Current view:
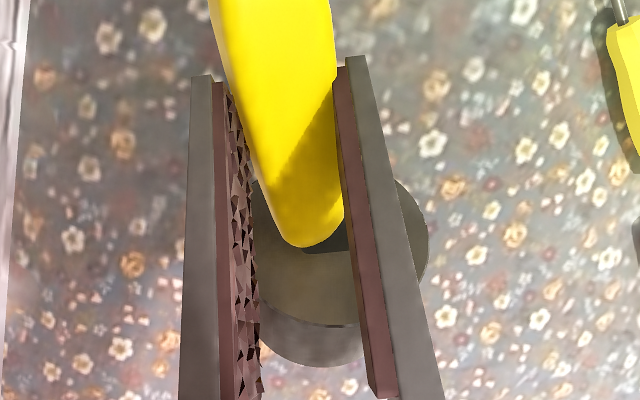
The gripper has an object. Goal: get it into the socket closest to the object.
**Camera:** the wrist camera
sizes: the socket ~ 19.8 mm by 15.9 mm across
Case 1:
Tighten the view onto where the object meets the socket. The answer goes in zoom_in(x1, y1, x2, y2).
zoom_in(130, 10, 520, 400)
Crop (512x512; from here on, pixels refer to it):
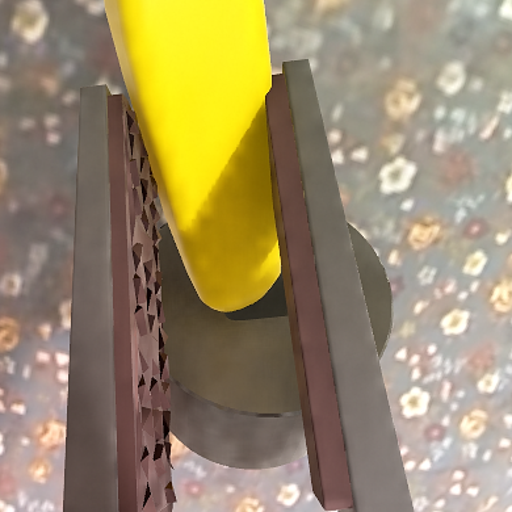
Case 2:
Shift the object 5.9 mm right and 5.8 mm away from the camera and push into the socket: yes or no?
No. Swing the object's tail end 9° right and 2° toward the camera, pivoting on its leading end. Roll it 16° clockwise, as seen from its tail end. Then make that move, and guide it straight in.
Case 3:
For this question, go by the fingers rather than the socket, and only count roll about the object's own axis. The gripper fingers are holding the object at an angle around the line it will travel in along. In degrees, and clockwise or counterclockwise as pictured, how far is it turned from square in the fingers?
20 degrees, counterclockwise
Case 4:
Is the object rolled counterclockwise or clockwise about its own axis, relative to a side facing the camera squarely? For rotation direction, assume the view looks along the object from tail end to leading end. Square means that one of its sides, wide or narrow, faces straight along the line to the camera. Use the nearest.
Counterclockwise
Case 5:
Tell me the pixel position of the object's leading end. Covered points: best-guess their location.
(236, 288)
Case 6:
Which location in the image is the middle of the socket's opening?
(264, 286)
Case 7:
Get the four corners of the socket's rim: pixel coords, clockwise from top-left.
(216, 261), (300, 254), (314, 313), (224, 322)
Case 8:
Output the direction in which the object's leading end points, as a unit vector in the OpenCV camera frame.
[0.09, 0.63, 0.77]
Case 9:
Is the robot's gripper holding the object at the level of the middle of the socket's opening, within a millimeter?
No
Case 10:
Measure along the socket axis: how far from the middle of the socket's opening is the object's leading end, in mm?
6.9 mm
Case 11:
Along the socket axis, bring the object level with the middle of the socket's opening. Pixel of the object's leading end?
(235, 304)
